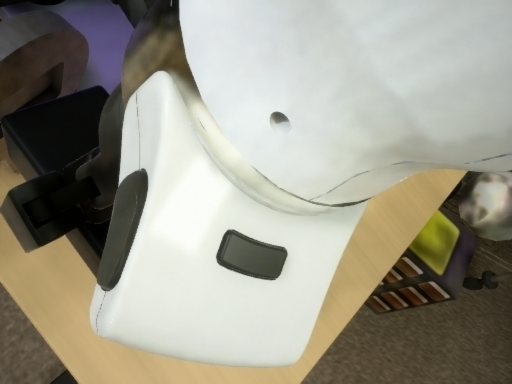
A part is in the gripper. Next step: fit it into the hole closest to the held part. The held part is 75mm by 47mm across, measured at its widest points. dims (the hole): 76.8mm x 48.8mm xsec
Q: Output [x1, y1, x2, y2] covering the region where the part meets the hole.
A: [0, 10, 230, 240]
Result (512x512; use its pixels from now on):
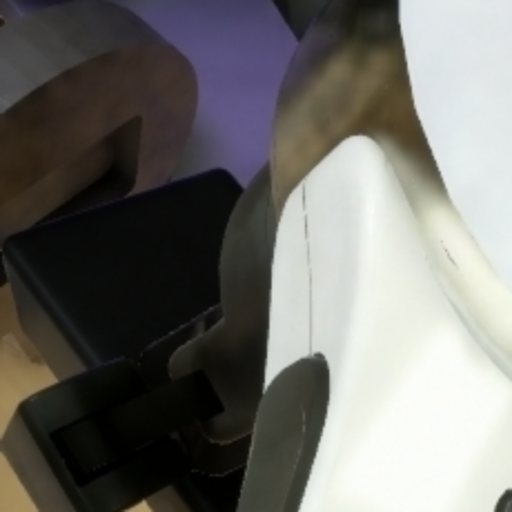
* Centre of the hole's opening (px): [55, 211]
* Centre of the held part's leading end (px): [121, 242]
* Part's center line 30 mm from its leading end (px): [170, 305]
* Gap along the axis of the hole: 26.3 mm
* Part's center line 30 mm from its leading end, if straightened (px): [193, 301]
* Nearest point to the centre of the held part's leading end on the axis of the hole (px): [117, 262]
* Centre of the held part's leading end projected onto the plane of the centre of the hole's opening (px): [56, 188]
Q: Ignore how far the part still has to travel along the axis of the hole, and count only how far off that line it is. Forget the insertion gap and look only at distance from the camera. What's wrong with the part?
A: Too close to the camera.
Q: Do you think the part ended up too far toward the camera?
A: Yes
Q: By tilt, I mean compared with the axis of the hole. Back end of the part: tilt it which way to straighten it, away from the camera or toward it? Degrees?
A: Away from the camera, 18°
